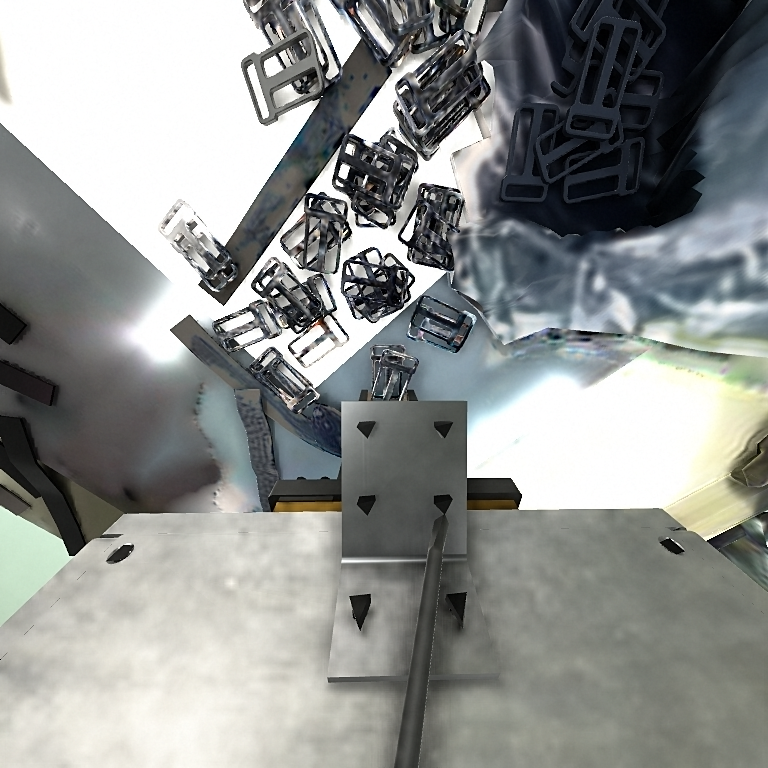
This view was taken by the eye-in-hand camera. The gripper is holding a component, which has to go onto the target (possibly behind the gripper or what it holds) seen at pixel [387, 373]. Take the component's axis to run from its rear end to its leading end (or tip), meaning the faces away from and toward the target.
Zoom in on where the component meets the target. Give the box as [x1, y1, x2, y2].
[340, 320, 440, 420]
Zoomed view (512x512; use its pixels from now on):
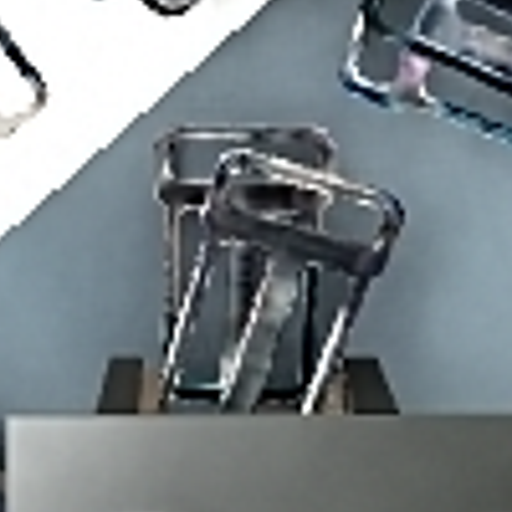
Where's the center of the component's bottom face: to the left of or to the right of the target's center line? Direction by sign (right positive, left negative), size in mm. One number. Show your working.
Leading end at [268, 313], target at [241, 272]
Gap along the axis ≈ 10.4 mm
Pushed straight on, it lands at [263, 287]
Its miss has a component of 19.4 px right
Scale that way ≈ 8.05 px/mm
Offset = 19.4 / 8.05 = 2.4 mm
Answer: 2.4
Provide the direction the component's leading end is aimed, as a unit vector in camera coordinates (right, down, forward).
[-0.02, -0.36, 0.93]
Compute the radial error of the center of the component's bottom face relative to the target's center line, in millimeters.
3.4 mm
